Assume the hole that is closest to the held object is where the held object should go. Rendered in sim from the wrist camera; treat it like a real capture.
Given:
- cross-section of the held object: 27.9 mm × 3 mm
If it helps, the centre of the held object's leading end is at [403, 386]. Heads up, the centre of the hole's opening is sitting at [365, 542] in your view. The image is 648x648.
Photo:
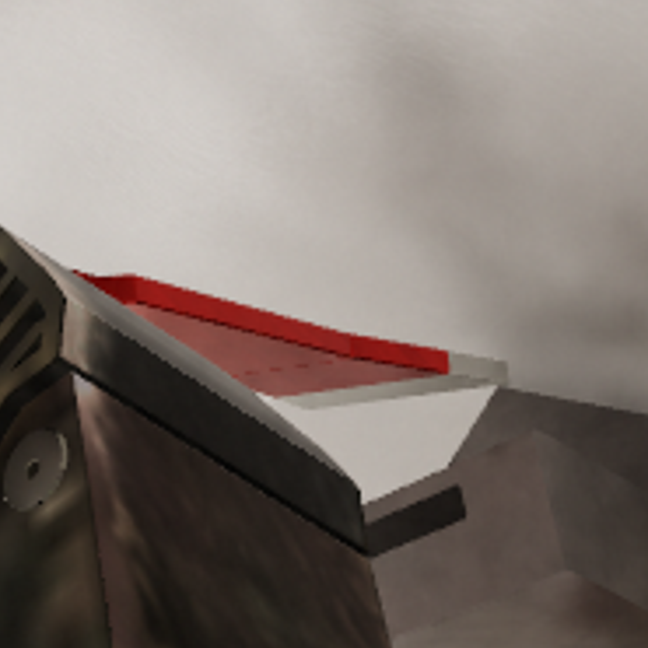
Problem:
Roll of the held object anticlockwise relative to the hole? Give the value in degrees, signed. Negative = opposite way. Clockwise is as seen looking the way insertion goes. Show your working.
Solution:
Across its leading end, its midline runs from [402, 374] to [405, 397]
Matched to the hole, that would run from [399, 375] to [407, 397]
So it's rolled about 15° clockwise
Answer: -15
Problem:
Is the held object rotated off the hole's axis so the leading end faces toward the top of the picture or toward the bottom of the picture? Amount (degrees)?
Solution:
up, 8°
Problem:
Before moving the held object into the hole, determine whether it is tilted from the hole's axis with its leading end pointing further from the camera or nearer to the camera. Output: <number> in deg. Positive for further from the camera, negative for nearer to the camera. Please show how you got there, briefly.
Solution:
If it were straight, the held object would be seen about 43° from end-on
It's seen about 28° from end-on
Its back end leans 43 - 28 = 15° nearer to the camera, so its leading end points further from the camera
Answer: 15
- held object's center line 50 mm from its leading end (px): [185, 332]
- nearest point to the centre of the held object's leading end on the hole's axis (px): [351, 536]
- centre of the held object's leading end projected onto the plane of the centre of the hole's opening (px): [417, 393]
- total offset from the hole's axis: 20.3 mm
